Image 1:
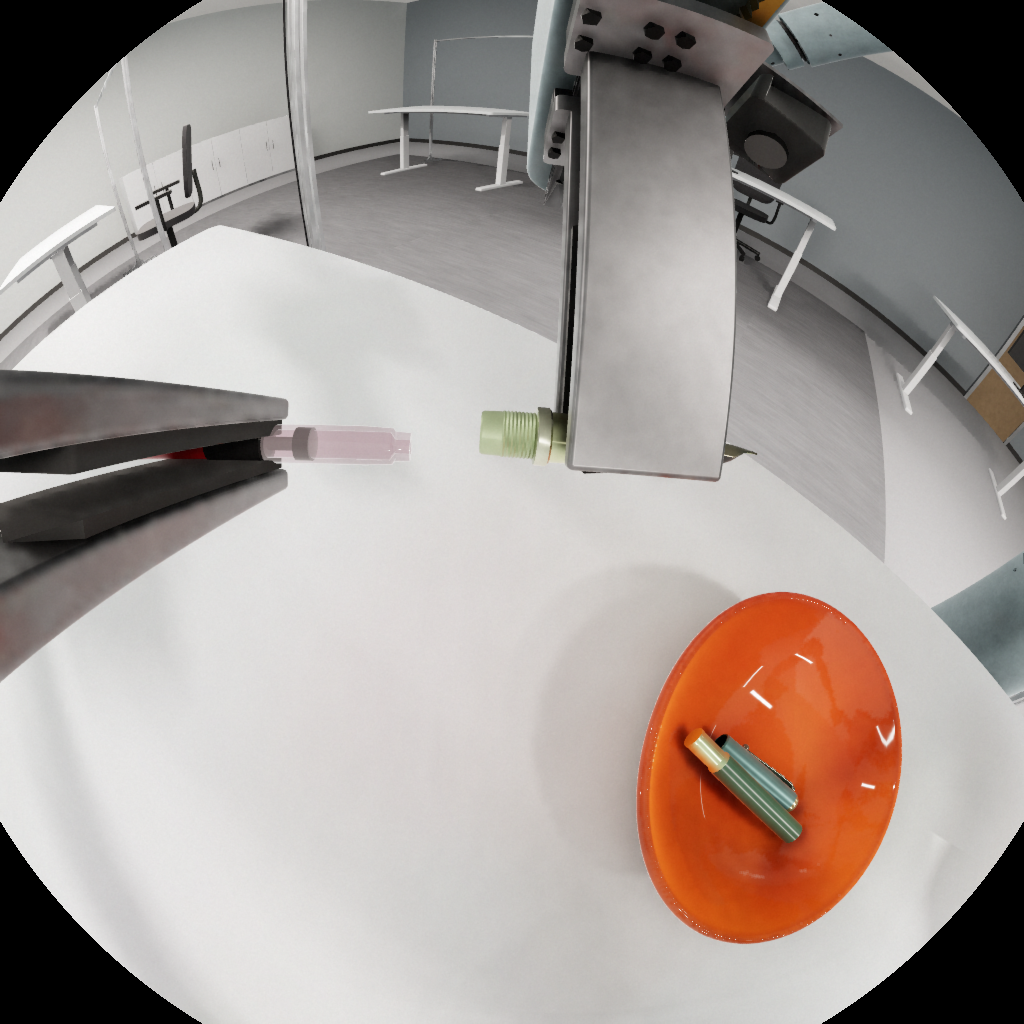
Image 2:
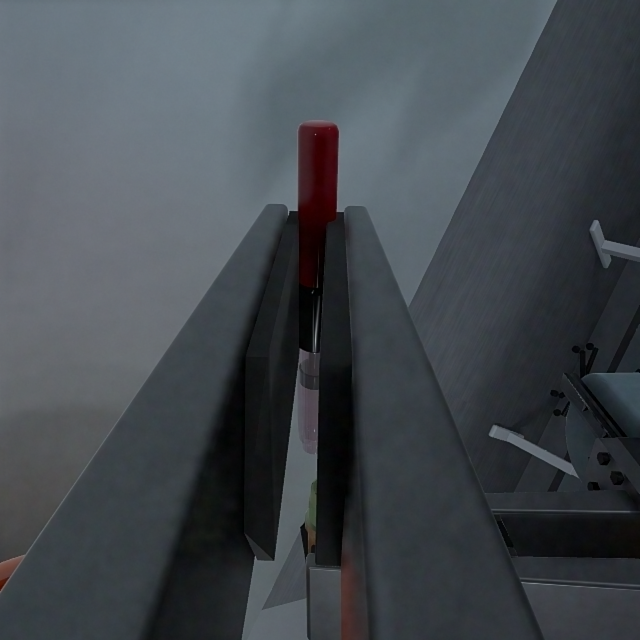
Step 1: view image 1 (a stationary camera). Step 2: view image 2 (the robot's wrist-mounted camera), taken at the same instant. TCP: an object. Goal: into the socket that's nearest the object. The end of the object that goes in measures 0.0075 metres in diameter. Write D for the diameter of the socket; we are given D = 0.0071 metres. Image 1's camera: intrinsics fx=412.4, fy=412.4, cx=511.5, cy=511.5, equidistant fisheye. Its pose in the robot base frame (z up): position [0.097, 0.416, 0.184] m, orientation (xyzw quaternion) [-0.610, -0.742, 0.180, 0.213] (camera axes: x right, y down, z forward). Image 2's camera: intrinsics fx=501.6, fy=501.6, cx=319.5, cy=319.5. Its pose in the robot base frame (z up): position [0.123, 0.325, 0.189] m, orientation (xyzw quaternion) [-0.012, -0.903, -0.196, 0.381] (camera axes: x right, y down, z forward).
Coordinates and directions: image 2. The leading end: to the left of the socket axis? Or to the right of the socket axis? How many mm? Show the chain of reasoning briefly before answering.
Leading end at (313, 445), socket at (327, 486)
Gap along the axis ≈ 13.2 mm
Pushed straight in, it lands at (313, 487)
Its miss has a component of 14.4 px to the left
Scale that way ≈ 4.09 px/mm
Offset = 14.4 / 4.09 = 3.5 mm
Answer: 3.5 mm left

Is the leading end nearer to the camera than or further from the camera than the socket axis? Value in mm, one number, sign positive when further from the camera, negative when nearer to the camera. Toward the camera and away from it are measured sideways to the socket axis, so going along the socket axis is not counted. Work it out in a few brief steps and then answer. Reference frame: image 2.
Image 2: leading end at (313, 445), socket at (327, 486)
Image 1: leading end at (410, 447), socket at (480, 432)
Let g be the gap along the axis, d the offset away from image 2's camera, and s the offset to the right in image 2
s ≈ -3.5 mm
In image 2 it looks 9.0 mm out along the axis: 0.71 g + 0.71 d + 0.01 s = 9.0
In image 1 it looks 13.2 mm out along the axis: 1.0 g - 0.03 d = 13.2
Solving: g = 13.2 mm, d = -0.5 mm
Answer: -0.5

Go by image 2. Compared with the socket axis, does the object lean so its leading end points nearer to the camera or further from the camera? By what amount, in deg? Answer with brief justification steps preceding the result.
Leading end at (313, 445)
50 mm back along its center line: (316, 247)
If it were straight, that would be at (316, 237)
The difference has a component of 9.0 px nearer to the camera
At about 1.71 px/mm, that's 9.0 / 1.71 = 5.3 mm
Its tail end leans asin(5.3 / 50) = 6° that way, so its leading end points further from the camera
Answer: 6 degrees further

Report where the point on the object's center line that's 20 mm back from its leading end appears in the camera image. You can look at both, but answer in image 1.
(311, 444)

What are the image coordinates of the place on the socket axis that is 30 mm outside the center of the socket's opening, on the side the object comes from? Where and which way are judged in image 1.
(330, 426)

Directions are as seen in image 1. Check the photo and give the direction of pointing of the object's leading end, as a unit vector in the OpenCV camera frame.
[0.99, 0.04, 0.16]

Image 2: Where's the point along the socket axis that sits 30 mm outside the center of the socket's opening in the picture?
(330, 384)

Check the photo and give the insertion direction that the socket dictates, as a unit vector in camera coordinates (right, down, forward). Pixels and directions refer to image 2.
[-0.01, 0.89, 0.45]

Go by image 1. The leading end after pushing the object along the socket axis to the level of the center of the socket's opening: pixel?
(479, 450)

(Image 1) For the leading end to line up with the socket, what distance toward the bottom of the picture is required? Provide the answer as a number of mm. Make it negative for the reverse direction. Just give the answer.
-3.5
